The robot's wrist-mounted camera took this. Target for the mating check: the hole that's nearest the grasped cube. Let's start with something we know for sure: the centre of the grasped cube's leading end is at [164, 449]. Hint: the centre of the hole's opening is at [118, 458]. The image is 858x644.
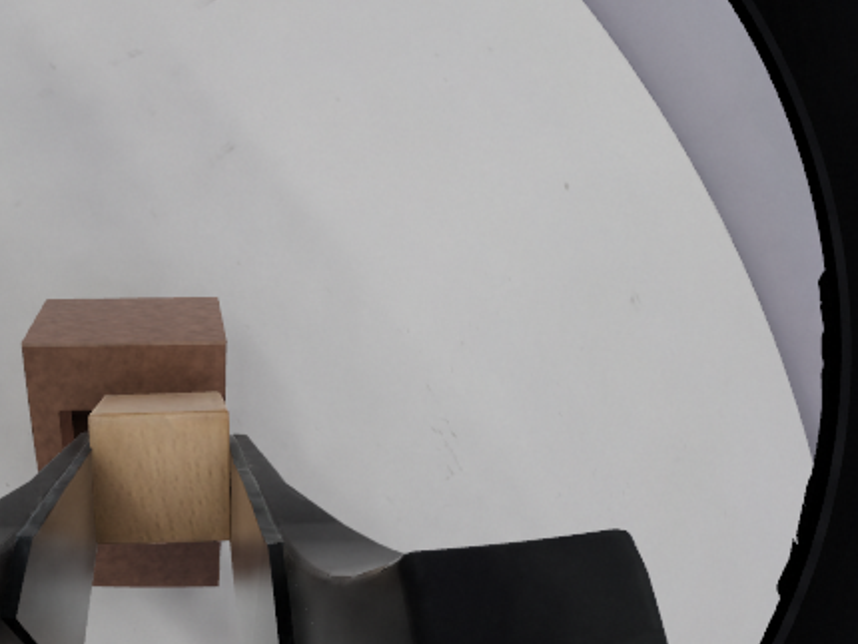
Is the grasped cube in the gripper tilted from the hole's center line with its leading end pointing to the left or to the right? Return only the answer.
Right
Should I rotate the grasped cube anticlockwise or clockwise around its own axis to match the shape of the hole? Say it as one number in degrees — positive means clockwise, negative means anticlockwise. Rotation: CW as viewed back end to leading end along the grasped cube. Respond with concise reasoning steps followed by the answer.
Across its leading end, its midline runs from [106, 450] to [221, 447]
Matched to the hole, that would run from [106, 449] to [221, 448]
So it's rolled about 1° anticlockwise
=> 1
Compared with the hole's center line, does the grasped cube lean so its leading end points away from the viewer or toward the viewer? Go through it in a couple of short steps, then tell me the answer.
If it were straight, the grasped cube would be seen about 33° from end-on
It's seen about 13° from end-on
Its back end leans 33 - 13 = 20° toward the viewer, so its leading end points away from the viewer
=> Away
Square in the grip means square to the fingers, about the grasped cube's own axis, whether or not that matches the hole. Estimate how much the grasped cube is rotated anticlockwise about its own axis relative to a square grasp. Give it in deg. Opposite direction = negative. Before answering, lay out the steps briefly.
Across its leading end, its midline runs from [106, 450] to [221, 447]
Square in the fingers, that would run from [106, 449] to [221, 448]
So it's rolled about 1° anticlockwise
=> 1
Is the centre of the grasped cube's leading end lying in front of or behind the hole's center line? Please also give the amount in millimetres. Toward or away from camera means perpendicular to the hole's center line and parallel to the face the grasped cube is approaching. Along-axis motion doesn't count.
In front, 11.6 mm
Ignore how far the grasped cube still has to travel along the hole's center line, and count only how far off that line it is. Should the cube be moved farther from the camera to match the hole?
Yes
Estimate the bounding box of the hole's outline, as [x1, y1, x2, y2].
[58, 410, 175, 501]
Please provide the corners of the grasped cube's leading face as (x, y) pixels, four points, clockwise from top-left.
[104, 394], [220, 391], [222, 501], [110, 504]
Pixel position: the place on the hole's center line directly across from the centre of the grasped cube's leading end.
[115, 480]
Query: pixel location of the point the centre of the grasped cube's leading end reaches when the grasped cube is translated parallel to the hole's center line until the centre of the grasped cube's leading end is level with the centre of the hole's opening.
[164, 428]
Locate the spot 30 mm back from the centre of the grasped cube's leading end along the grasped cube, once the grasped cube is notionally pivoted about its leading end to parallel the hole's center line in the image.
[161, 521]
